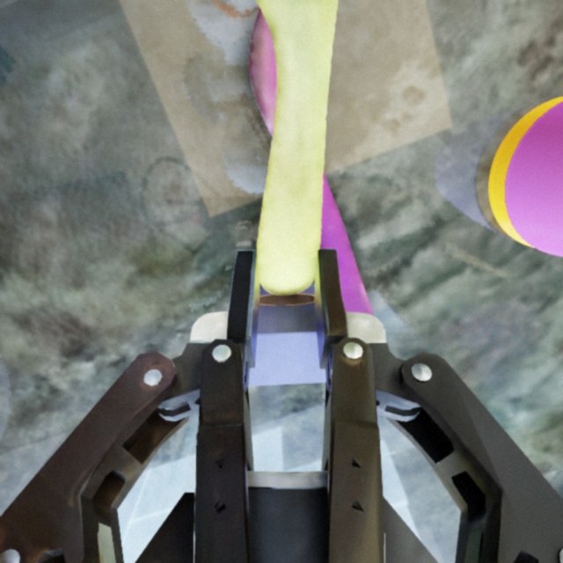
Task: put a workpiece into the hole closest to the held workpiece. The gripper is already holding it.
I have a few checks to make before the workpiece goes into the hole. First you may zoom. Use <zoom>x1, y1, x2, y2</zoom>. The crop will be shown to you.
<zoom>150, 90, 410, 350</zoom>
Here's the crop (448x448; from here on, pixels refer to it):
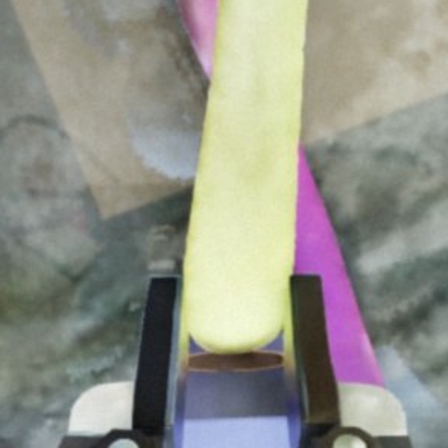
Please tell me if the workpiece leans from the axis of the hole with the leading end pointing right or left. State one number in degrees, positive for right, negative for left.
1
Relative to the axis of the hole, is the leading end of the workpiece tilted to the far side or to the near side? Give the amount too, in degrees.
5° to the far side
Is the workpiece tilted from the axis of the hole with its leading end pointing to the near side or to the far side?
far side
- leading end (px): (233, 351)
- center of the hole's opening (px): (234, 360)
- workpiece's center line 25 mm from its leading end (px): (237, 280)
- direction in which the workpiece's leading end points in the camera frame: [-0.02, 0.61, 0.79]
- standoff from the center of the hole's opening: 3.4 mm
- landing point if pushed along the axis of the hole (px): (233, 360)
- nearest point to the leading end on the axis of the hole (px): (234, 351)
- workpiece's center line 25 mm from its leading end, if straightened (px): (240, 272)
